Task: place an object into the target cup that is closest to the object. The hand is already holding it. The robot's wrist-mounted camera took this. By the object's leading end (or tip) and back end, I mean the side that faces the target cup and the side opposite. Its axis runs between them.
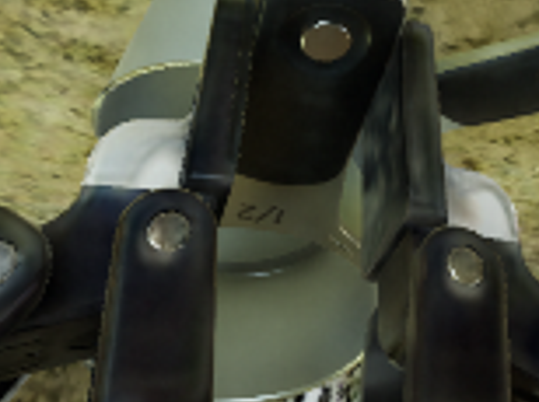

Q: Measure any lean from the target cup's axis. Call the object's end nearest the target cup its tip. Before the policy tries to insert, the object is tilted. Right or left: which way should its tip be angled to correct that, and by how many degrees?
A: Right, 6 degrees
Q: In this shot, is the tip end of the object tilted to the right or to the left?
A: It's tilted to the left.
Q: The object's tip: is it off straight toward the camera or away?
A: Away, by 15°.
